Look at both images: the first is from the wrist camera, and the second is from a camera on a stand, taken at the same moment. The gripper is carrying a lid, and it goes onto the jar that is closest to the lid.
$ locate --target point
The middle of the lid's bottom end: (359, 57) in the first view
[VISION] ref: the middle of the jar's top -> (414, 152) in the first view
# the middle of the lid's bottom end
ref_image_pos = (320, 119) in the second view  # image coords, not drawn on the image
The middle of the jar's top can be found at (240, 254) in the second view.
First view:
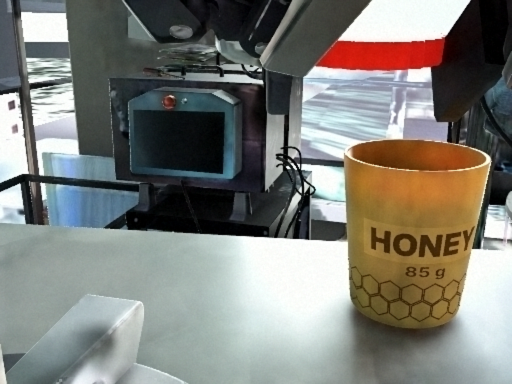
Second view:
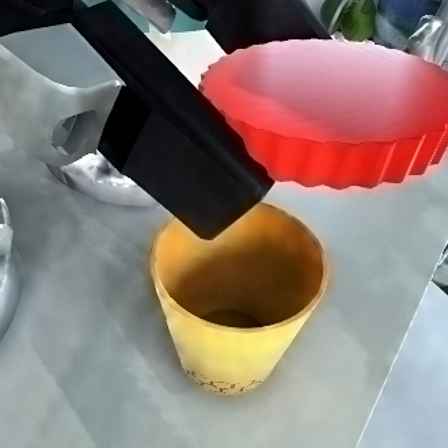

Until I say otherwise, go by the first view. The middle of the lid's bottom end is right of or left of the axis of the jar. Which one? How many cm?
1.92 cm left
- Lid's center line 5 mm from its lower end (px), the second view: (325, 93)
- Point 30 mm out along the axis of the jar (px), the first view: (423, 56)
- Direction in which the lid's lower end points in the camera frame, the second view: [0.01, 0.64, 0.77]
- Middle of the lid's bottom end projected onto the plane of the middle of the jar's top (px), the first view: (354, 147)
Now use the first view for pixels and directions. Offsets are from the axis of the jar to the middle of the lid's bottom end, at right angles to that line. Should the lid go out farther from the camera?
No
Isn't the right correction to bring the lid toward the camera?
Yes
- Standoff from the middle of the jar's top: 2.93 cm
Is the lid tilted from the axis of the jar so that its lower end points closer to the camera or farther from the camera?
Farther
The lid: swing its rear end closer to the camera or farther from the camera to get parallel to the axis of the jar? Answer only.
Farther
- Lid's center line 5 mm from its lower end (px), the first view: (361, 40)
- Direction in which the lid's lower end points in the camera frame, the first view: [-0.01, 0.92, 0.38]
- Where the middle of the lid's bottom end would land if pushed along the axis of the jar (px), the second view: (291, 222)
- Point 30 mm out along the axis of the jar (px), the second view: (254, 144)
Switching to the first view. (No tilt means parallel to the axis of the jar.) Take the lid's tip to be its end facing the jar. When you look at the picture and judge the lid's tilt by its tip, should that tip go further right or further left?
The tip should go further right.
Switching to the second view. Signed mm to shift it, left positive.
11.5 mm
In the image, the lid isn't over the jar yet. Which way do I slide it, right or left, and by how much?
Left, 11.5 mm
